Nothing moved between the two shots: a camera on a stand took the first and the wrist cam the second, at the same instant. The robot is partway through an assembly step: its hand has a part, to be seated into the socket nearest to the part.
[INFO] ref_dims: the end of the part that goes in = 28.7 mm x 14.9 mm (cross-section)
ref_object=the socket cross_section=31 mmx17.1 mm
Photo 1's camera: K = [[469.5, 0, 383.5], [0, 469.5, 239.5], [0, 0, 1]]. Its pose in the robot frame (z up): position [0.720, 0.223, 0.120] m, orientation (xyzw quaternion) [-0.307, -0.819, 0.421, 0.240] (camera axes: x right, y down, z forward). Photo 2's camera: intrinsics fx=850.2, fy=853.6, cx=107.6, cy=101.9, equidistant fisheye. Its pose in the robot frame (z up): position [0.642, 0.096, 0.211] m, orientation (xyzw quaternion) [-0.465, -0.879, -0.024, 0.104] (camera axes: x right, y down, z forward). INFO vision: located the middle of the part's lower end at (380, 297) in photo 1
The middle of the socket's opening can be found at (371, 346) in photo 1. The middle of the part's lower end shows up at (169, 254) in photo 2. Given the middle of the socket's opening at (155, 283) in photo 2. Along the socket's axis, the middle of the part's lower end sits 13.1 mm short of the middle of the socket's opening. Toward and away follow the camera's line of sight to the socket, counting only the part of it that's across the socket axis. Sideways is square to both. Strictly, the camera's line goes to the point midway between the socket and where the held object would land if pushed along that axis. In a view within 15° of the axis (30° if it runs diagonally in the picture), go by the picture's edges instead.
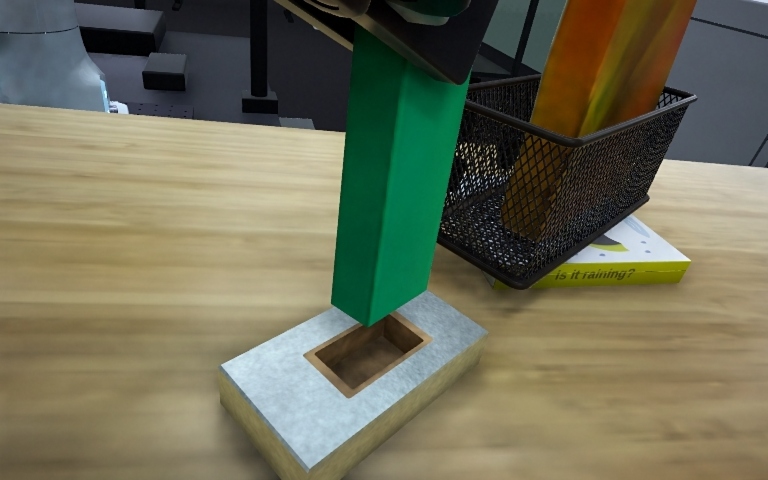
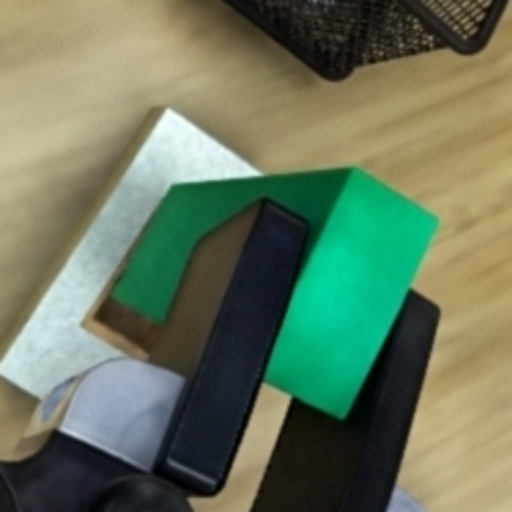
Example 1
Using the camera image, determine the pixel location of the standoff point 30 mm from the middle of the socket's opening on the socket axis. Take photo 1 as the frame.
(384, 268)
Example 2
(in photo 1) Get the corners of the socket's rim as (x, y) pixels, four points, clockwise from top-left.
(313, 353), (386, 311), (424, 340), (352, 390)
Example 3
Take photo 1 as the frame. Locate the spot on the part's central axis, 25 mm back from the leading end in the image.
(391, 224)
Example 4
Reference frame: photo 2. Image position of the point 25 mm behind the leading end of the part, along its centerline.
(202, 261)
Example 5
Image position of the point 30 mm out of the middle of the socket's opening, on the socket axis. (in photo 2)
(193, 304)
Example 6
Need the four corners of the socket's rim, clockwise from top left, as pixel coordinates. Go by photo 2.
(162, 209), (218, 247), (149, 354), (91, 318)
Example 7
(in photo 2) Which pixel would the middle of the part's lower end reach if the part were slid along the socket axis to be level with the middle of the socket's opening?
(154, 248)
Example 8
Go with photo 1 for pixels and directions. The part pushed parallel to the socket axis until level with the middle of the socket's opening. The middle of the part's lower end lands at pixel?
(375, 328)
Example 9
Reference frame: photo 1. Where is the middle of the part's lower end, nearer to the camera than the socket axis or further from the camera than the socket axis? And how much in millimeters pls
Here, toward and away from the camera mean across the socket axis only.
8.4 mm further
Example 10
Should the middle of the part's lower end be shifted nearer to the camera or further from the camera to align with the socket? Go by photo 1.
nearer
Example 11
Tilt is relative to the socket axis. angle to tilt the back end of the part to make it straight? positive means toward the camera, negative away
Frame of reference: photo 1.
+4°
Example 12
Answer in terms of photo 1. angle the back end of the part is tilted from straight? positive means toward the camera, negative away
-4°
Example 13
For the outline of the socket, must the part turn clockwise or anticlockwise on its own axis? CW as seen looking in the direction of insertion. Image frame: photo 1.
clockwise
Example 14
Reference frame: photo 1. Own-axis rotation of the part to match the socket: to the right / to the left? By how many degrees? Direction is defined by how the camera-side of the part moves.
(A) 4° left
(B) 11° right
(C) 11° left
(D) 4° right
A
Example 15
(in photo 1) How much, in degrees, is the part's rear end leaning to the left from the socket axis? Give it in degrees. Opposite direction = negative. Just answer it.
+1
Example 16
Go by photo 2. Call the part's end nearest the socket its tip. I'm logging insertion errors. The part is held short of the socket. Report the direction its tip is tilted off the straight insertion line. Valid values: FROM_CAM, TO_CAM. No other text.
FROM_CAM
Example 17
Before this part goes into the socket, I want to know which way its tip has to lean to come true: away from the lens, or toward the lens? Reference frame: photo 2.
Toward the lens
